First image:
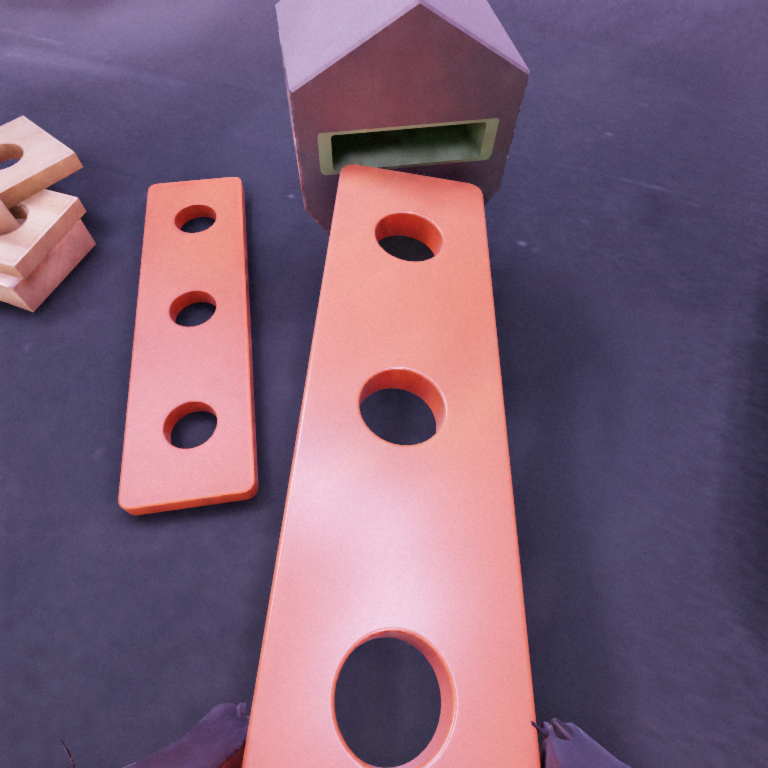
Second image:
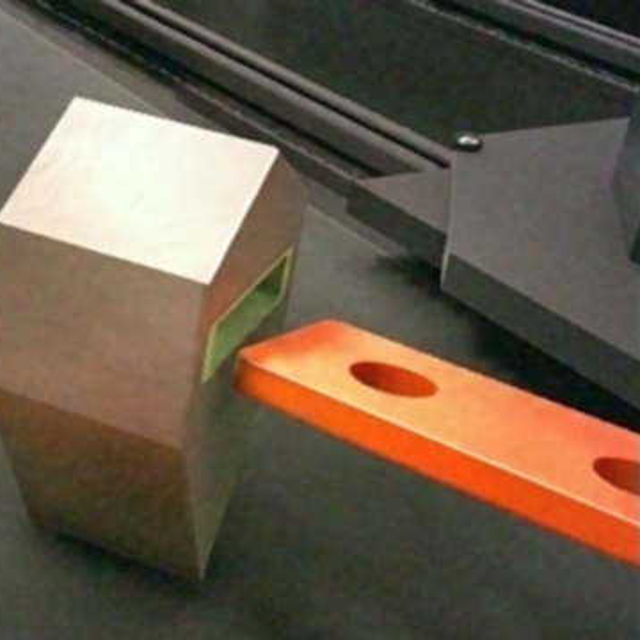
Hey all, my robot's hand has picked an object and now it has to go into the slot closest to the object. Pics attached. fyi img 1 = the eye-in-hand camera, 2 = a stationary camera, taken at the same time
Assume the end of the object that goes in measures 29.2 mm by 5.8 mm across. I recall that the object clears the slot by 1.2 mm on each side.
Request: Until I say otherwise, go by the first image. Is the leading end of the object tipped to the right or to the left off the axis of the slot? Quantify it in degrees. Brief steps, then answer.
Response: Leading end at (410, 184)
50 mm back along its center line: (403, 389)
If it were straight, that would be at (477, 391)
The difference has a component of 67.9 px to the left
At about 6.46 px/mm, that's 67.9 / 6.46 = 10.5 mm
Its rear end leans asin(10.5 / 50) = 12° that way, so its leading end points to the right
Answer: Right, 12°
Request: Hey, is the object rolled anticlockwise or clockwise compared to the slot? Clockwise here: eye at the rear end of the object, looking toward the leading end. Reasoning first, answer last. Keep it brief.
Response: Across its leading end, its midline runs from (342, 173) to (476, 195)
Matched to the slot, that would run from (342, 181) to (478, 188)
So it's rolled about 7° clockwise
Answer: Clockwise
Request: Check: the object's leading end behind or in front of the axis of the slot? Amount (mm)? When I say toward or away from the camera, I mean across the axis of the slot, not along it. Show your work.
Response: The first image: leading end at (410, 184), slot at (408, 147)
The second image: leading end at (278, 351), slot at (249, 311)
Let g be the gap along the axis, d the offset away from the first image's camera, and s the offset to the right in the first image
s ≈ -2.1 mm
In the first image it looks 6.7 mm out along the axis: 0.6 g + 0.8 d + 0.01 s = 6.7
In the second image it looks 5.8 mm out along the axis: 0.97 g + 0.18 d + 0.17 s = 5.8
Solving: g = 5.6 mm, d = 4.2 mm
Answer: Behind, 4.2 mm
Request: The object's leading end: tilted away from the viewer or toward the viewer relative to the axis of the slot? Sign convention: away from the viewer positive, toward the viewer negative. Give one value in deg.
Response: +6
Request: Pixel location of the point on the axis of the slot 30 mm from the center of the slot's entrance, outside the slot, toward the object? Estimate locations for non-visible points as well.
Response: (444, 252)
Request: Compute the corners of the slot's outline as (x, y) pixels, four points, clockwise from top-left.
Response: (330, 135), (486, 121), (479, 157), (333, 171)
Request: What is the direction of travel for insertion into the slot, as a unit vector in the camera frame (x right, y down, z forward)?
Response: [-0.18, -0.84, 0.50]
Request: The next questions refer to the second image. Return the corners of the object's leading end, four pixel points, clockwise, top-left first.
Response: (232, 351), (328, 317), (320, 350), (224, 388)
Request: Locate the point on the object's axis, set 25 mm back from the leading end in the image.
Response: (429, 412)
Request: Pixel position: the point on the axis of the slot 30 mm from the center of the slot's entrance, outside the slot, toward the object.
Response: (446, 370)
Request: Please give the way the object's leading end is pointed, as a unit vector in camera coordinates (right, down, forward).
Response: [-0.76, -0.33, 0.56]
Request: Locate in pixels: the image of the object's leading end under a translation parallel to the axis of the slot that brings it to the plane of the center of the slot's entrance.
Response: (243, 340)
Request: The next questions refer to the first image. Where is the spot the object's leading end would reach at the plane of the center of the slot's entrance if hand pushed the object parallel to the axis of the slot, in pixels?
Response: (404, 167)
